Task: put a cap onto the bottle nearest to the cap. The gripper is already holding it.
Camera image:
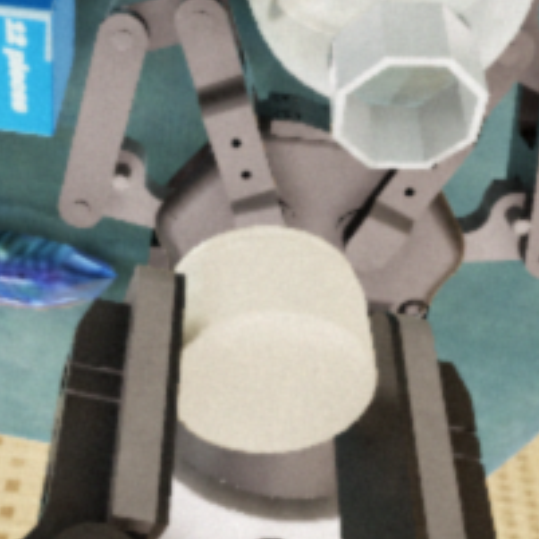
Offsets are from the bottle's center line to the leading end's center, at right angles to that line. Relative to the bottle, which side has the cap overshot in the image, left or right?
Left
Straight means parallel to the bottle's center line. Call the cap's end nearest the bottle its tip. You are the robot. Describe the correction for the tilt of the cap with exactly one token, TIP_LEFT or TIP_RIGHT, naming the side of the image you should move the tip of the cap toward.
TIP_RIGHT
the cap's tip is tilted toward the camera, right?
no
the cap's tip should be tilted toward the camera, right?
yes
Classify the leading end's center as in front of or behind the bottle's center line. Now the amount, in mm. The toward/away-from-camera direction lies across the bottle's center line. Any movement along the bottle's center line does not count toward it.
behind, 9.8 mm
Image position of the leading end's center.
[260, 298]
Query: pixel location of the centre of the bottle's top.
[407, 116]
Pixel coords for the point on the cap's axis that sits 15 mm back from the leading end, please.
[268, 370]
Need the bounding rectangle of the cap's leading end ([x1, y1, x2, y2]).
[165, 224, 357, 363]
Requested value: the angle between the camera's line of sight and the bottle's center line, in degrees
42°
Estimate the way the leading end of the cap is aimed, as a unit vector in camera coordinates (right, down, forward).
[0.01, -0.64, 0.77]
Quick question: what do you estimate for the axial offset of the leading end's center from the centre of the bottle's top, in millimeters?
29.2 mm
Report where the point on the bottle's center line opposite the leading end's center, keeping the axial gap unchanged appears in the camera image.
[425, 251]
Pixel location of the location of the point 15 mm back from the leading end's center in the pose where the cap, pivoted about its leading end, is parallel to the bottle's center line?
[258, 380]
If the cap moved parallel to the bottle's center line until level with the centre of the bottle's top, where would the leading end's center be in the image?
[264, 168]
